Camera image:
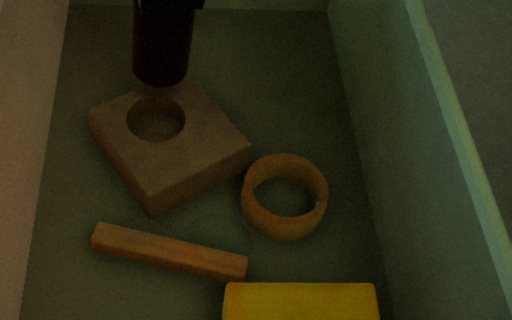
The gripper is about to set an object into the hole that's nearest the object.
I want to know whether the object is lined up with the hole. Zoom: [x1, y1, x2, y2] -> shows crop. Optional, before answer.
[30, 0, 230, 200]
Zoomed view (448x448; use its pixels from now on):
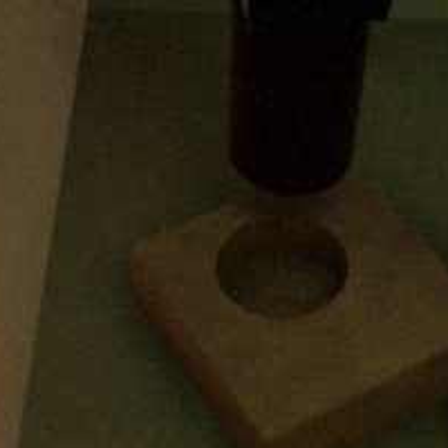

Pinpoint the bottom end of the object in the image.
(290, 149)

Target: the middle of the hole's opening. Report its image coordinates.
(282, 265)

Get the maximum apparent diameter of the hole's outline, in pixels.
133

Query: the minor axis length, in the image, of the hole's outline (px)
101

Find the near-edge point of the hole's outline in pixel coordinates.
(283, 317)

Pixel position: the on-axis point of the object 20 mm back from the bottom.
(295, 79)

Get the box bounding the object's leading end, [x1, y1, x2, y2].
[225, 104, 354, 196]

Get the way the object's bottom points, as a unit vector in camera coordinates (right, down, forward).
[-0.18, 0.58, 0.80]

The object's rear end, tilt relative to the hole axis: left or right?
Right

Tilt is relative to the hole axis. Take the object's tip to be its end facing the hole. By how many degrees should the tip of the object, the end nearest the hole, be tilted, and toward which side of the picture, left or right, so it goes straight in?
4.1° to the right

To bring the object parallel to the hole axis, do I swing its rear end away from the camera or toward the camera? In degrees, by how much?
0.8° away

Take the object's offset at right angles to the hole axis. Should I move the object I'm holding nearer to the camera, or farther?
I should move it nearer.

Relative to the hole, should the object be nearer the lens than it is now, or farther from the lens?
Nearer
